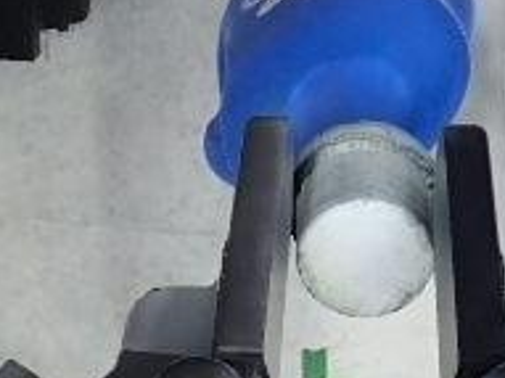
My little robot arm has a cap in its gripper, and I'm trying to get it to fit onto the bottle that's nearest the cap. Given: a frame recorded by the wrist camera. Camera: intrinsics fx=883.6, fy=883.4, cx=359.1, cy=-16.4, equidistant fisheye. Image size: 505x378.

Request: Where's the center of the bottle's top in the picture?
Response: [334, 143]
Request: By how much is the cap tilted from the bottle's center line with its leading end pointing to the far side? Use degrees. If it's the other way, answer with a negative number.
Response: 4
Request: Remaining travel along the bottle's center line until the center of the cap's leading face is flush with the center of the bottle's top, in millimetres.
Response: 20 mm
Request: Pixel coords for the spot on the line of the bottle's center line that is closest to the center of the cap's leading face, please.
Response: [333, 194]
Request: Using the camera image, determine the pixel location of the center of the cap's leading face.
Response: [363, 191]
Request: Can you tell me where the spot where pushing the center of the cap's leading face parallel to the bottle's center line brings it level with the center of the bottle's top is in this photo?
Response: [361, 140]
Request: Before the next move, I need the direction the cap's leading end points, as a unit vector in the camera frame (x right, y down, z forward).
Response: [0.00, -0.18, 0.98]
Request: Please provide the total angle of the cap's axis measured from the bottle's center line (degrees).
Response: 4°
